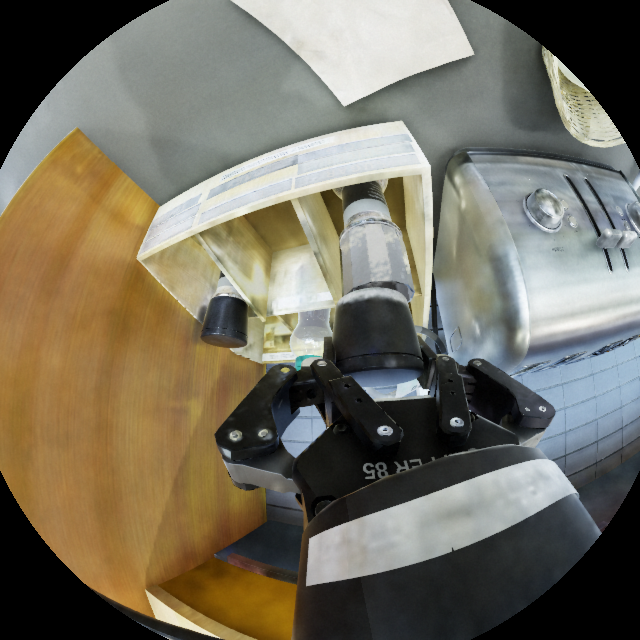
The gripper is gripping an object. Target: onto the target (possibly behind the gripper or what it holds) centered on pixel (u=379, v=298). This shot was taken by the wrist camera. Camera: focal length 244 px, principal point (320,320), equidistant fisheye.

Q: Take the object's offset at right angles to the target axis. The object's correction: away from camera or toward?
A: Toward the camera.

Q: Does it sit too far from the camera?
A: Yes.

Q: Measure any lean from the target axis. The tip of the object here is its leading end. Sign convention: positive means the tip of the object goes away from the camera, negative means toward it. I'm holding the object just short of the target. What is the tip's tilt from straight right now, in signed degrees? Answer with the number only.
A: 3

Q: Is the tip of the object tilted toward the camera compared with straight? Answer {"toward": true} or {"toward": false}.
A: {"toward": false}

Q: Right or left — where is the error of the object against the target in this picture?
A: Left
